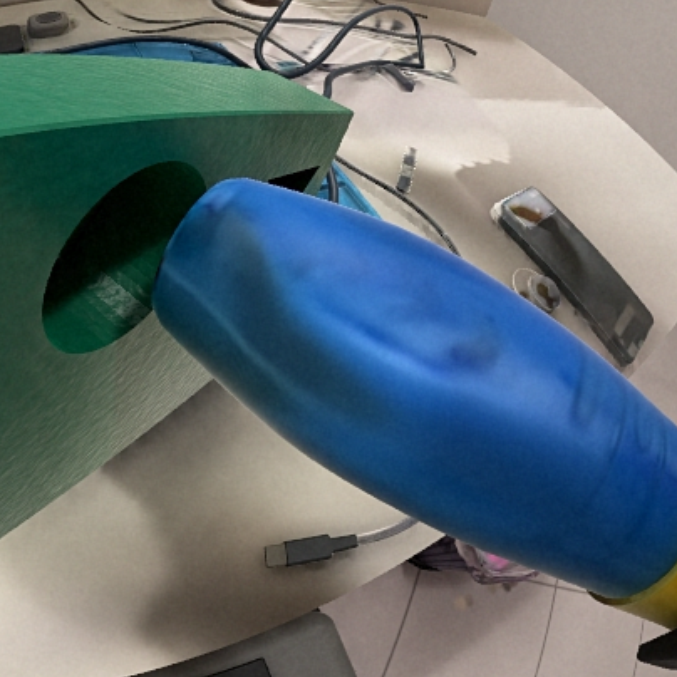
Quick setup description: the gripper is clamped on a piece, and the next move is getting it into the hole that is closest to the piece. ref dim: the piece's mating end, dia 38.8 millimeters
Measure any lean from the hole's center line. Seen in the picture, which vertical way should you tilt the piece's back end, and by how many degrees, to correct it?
Down, 4°

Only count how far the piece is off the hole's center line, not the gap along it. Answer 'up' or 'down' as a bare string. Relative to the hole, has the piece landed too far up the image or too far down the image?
up

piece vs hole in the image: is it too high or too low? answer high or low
high

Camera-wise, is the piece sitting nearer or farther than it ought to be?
farther

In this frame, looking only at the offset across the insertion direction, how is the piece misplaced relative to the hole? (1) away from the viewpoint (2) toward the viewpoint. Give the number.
1

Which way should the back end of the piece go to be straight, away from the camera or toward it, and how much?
Toward the camera, 3 degrees.
